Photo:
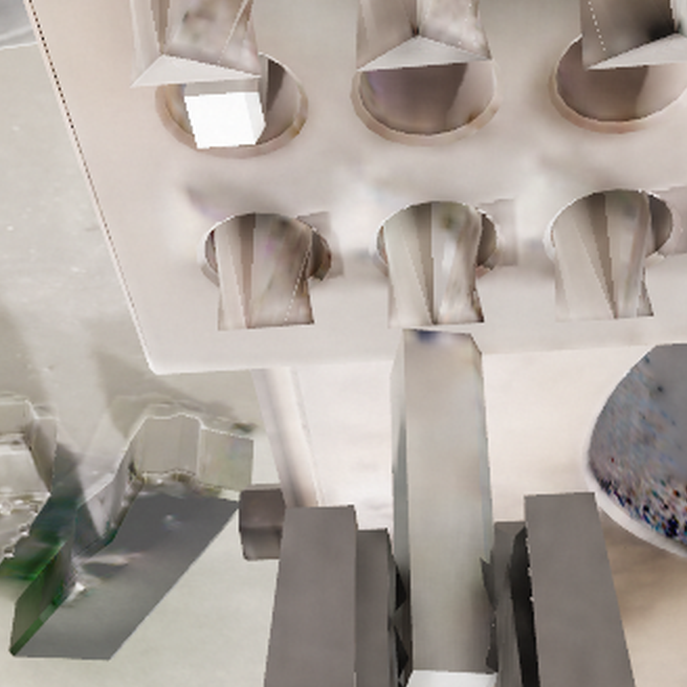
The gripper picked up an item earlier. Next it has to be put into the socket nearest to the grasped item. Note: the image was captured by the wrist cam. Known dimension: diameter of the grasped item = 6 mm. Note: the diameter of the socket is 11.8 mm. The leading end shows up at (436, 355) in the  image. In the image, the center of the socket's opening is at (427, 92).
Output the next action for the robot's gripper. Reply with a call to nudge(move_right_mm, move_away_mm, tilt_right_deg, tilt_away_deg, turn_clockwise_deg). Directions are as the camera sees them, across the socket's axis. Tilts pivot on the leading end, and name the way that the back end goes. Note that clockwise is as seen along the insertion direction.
nudge(0.3, 0.1, 0, 0, 0)

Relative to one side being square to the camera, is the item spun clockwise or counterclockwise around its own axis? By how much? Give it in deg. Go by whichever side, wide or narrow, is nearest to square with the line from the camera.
clockwise, 12 degrees

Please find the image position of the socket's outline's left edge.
(357, 96)

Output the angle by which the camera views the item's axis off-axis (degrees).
53 degrees

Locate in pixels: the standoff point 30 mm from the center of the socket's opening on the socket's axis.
(441, 376)

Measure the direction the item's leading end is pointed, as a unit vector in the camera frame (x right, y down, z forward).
[-0.02, -0.80, 0.59]

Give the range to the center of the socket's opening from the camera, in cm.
12.8 cm

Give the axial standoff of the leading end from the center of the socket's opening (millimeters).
28 mm

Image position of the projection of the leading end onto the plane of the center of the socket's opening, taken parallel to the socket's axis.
(424, 91)

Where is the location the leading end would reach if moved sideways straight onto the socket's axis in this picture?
(440, 356)

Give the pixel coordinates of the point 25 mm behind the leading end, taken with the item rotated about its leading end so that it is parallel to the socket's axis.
(450, 668)
